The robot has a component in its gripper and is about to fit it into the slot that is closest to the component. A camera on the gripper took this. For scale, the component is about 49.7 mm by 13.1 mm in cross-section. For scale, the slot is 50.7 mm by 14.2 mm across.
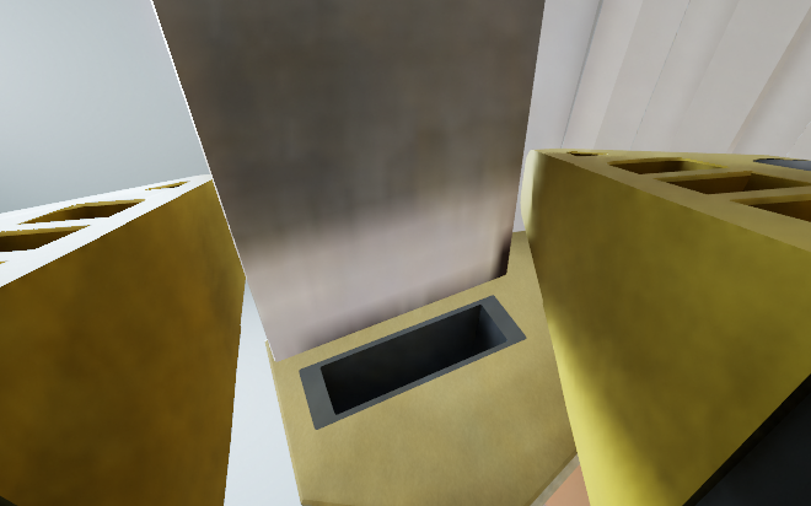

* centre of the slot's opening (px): (415, 353)
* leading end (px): (389, 294)
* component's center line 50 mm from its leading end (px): (368, 34)
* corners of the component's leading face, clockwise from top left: (262, 314), (473, 242), (507, 275), (275, 364)
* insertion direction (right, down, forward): [0.02, 0.75, 0.66]

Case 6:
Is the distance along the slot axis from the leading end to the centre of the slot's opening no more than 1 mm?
no
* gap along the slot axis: 34.8 mm
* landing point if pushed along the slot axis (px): (393, 378)

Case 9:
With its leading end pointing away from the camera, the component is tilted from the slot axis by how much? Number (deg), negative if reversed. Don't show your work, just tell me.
-6

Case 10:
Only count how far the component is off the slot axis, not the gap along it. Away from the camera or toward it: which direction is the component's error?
Toward the camera.

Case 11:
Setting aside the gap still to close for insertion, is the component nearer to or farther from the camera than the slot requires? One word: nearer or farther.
nearer

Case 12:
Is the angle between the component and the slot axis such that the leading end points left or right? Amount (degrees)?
right, 1 degree

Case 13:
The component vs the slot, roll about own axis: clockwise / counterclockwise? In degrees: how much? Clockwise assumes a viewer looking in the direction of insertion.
counterclockwise, 1 degree

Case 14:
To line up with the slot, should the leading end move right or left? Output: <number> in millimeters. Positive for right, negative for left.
6.1

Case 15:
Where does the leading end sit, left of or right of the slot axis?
left
